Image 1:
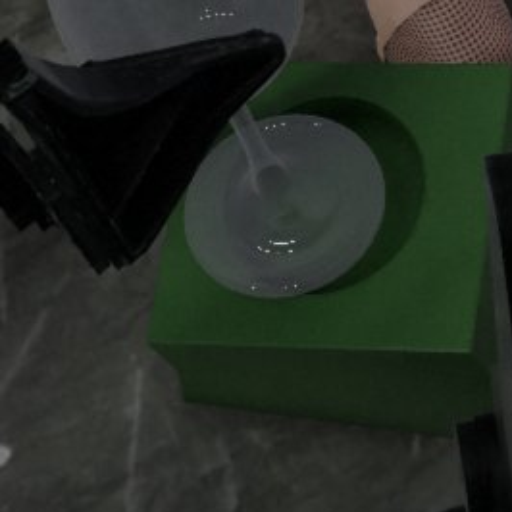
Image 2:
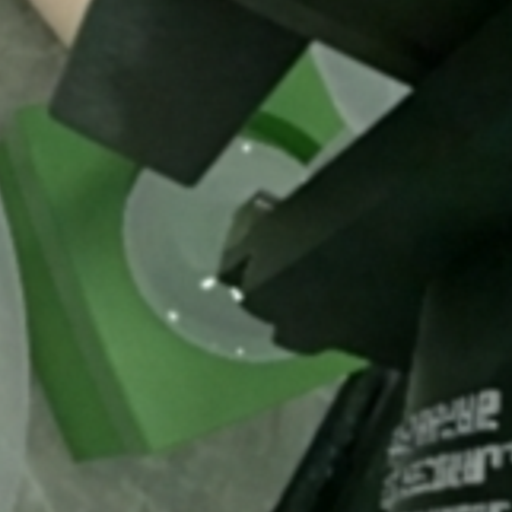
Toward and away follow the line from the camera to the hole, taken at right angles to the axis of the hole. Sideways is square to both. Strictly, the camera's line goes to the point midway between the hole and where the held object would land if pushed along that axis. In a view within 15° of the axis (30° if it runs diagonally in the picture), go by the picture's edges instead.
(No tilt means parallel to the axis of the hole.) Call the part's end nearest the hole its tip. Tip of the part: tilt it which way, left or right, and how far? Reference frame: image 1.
9° to the right

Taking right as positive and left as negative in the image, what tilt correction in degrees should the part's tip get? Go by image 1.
9°

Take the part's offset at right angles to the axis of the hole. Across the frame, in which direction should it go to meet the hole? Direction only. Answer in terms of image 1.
right

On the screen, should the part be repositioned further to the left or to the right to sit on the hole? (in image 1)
It should be repositioned further to the right.

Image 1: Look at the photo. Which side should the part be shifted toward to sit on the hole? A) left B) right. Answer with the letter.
B
